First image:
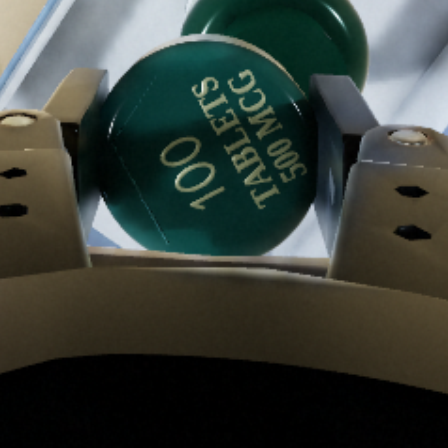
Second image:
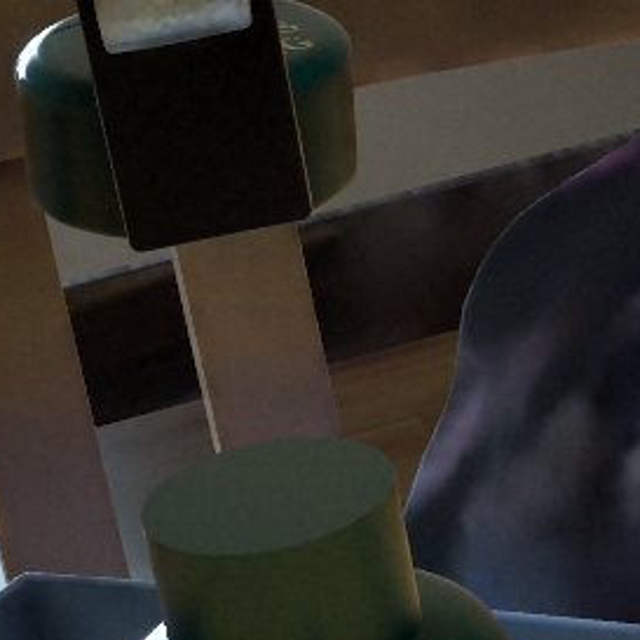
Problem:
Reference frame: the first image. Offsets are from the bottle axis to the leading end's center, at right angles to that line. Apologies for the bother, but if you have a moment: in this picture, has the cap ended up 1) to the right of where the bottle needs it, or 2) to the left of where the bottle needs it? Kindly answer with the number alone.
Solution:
2
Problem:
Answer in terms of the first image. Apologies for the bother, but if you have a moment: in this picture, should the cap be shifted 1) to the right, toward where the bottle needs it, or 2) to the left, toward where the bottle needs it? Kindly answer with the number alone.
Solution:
1
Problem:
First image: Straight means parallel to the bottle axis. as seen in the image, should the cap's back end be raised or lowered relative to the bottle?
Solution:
it should be lowered.
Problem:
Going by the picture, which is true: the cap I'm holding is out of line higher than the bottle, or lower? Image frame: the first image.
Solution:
lower
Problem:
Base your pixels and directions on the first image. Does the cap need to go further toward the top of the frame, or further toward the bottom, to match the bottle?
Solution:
Further toward the top
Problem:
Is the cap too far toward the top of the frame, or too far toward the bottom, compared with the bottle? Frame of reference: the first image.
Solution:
Too far toward the bottom
